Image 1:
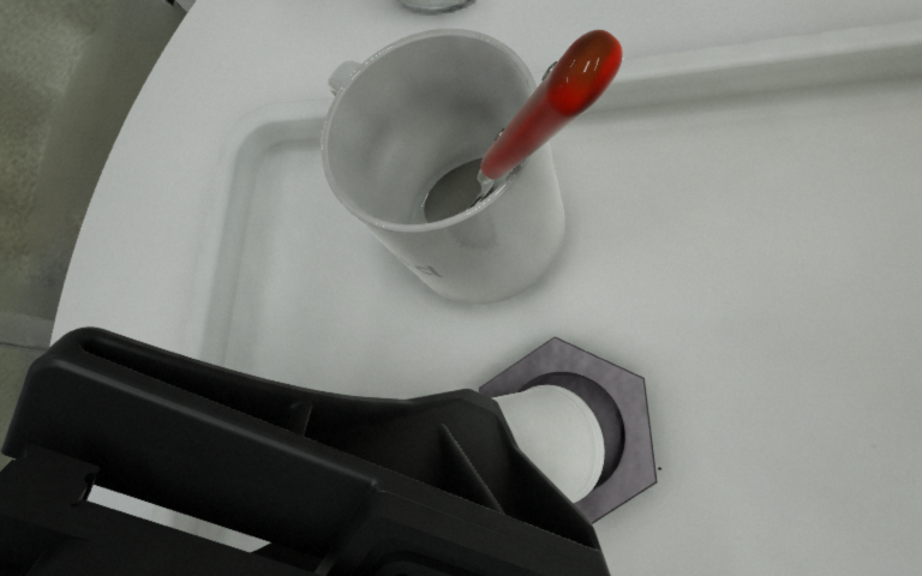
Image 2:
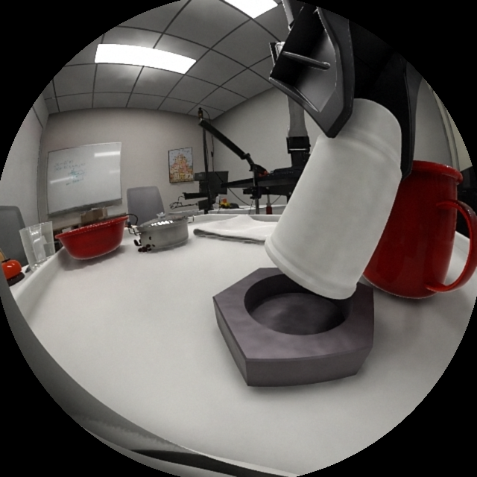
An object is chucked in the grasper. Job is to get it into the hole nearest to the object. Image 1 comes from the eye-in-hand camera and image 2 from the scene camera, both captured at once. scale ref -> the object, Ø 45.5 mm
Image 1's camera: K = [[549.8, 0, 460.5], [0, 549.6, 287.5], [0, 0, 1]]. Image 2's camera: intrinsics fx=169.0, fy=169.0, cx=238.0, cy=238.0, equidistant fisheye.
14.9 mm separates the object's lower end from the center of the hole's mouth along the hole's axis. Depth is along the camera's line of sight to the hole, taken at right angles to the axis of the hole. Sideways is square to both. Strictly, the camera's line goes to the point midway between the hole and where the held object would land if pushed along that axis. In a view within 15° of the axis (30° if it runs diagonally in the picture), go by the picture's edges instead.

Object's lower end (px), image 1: x=551, y=443
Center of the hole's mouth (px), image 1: x=562, y=432
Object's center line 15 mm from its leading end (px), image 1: x=529, y=448
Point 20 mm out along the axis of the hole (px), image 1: x=556, y=431
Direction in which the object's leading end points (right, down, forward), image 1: [0.65, 0.10, 0.75]
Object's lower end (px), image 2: x=311, y=263
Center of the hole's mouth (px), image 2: x=299, y=295
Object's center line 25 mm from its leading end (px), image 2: x=338, y=211
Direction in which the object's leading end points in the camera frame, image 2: [-0.32, 0.86, 0.40]
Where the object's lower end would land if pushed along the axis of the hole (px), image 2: x=308, y=292
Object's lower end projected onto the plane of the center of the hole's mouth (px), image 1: x=555, y=443

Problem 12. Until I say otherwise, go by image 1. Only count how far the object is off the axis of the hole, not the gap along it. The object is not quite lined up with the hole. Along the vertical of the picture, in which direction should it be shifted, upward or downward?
Upward

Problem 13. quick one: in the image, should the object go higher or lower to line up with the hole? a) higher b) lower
a

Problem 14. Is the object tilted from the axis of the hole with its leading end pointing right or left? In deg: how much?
Right, 25°

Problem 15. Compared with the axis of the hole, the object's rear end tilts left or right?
Left

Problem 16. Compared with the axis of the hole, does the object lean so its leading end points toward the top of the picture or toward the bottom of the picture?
Up

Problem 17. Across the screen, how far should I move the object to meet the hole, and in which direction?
3.0 mm to the right

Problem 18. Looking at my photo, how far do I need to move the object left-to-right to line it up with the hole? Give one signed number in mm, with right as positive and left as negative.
+3.0 mm

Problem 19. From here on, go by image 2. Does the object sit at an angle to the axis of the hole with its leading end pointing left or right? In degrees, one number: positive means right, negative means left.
-26

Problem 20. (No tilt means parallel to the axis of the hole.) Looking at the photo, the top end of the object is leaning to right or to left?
right

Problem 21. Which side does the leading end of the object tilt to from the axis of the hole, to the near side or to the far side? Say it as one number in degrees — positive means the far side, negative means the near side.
2

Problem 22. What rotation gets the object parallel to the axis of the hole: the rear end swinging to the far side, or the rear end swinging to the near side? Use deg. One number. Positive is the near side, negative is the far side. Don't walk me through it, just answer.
-2
